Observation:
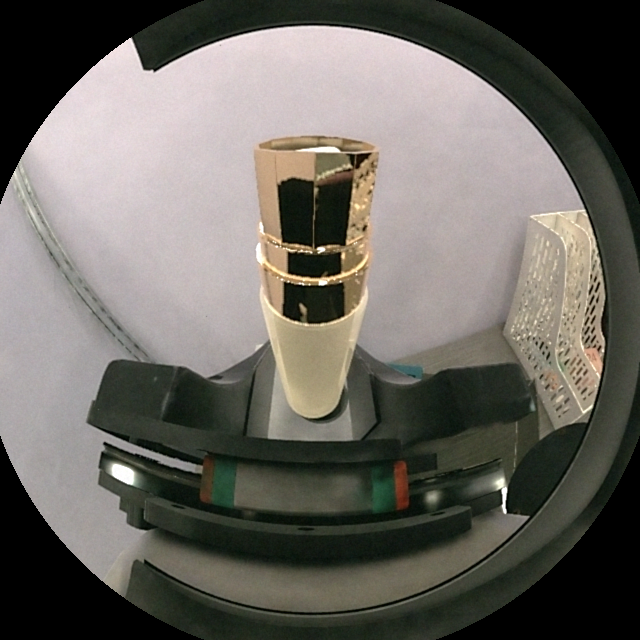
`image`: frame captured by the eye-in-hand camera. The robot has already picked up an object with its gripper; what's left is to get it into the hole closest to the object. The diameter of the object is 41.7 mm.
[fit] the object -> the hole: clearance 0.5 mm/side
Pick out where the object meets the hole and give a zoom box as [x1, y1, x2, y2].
[160, 250, 400, 490]
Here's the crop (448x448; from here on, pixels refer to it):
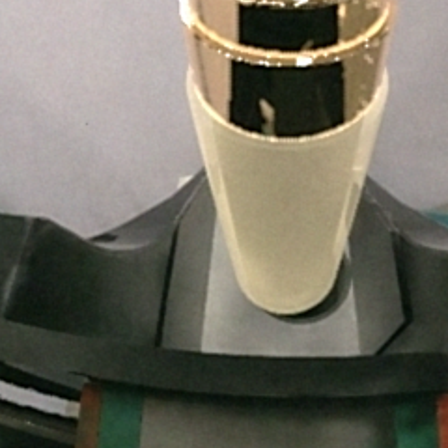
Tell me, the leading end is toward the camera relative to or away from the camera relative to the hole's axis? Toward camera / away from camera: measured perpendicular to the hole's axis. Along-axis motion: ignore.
Toward
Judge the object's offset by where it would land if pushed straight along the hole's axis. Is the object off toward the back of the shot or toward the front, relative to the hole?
Toward the front
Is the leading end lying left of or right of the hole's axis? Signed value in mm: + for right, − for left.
-6
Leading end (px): (285, 266)
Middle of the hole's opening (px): (300, 274)
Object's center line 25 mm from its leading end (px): (285, 243)
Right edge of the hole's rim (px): (346, 275)
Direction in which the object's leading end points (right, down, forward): [-0.03, 0.62, 0.78]
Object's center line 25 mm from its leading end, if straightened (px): (285, 243)
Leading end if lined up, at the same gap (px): (301, 259)
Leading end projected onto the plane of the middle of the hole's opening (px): (285, 280)
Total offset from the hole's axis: 7 mm
